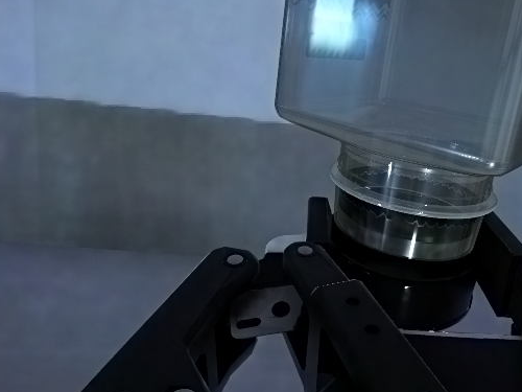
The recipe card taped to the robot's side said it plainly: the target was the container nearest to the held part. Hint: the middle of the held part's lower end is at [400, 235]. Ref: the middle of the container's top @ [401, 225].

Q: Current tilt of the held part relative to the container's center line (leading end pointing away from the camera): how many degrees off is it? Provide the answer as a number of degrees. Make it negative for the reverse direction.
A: -4
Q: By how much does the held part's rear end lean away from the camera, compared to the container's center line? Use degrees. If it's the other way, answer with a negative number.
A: 4
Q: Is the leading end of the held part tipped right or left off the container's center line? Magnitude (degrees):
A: left, 1°
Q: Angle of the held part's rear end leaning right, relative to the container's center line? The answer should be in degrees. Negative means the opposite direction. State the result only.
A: 1
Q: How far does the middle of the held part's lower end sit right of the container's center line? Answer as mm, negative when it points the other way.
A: 0.2
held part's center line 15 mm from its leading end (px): [394, 271]
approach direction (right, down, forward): [0.12, -0.96, -0.25]
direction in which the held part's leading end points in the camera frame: [0.08, -0.95, -0.31]
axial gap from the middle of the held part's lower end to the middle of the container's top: 3.6 mm
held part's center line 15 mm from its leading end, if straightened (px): [393, 273]
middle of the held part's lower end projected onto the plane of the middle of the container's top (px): [402, 226]
